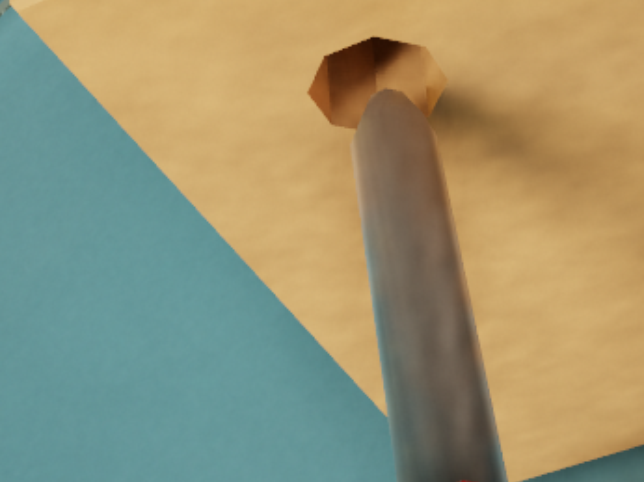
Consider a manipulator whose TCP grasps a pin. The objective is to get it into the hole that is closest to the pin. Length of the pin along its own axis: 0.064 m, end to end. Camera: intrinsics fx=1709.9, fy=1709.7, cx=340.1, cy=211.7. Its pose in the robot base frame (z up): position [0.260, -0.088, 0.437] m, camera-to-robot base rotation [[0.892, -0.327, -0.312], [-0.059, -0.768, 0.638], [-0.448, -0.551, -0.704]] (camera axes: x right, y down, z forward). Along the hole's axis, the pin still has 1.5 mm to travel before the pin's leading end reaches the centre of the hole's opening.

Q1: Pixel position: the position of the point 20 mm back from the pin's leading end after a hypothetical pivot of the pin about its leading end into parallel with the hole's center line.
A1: (414, 362)

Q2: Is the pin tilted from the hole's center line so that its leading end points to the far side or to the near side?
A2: far side

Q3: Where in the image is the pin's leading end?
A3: (387, 103)

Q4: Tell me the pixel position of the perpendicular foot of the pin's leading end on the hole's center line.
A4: (379, 103)

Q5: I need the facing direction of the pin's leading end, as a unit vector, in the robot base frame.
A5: [-0.11, 0.98, -0.16]

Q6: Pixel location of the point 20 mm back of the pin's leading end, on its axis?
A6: (423, 315)

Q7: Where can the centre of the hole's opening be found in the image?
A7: (377, 86)

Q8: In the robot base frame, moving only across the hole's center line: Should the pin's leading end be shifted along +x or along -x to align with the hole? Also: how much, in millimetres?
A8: 0.4 mm -x

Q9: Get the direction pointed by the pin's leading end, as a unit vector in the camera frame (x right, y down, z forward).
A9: [-0.08, -0.63, 0.77]

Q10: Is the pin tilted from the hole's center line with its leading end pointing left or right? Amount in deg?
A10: 2 degrees left

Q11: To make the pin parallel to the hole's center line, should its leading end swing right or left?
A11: right

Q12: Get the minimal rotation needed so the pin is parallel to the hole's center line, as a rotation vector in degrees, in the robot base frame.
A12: [9, 0, -6]

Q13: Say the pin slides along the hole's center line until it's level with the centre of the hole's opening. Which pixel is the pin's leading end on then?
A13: (385, 86)
